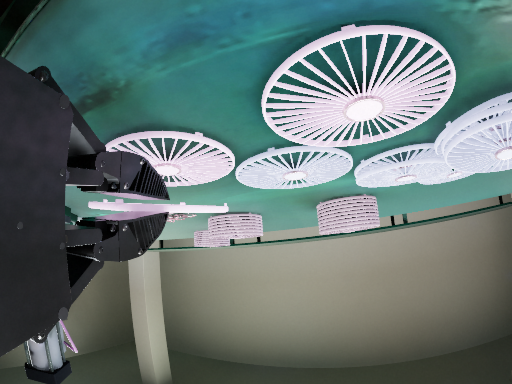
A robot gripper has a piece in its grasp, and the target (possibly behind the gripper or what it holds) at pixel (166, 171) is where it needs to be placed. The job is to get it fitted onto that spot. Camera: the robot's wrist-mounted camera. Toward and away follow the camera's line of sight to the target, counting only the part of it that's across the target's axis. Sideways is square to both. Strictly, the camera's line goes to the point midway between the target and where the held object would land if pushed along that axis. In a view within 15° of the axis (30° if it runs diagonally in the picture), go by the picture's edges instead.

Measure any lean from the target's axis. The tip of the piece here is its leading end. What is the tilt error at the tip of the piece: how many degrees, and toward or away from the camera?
12° toward the camera
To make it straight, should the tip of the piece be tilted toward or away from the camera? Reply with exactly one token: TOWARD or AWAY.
AWAY
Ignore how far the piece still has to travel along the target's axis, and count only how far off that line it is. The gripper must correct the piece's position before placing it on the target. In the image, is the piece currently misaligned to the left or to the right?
To the left
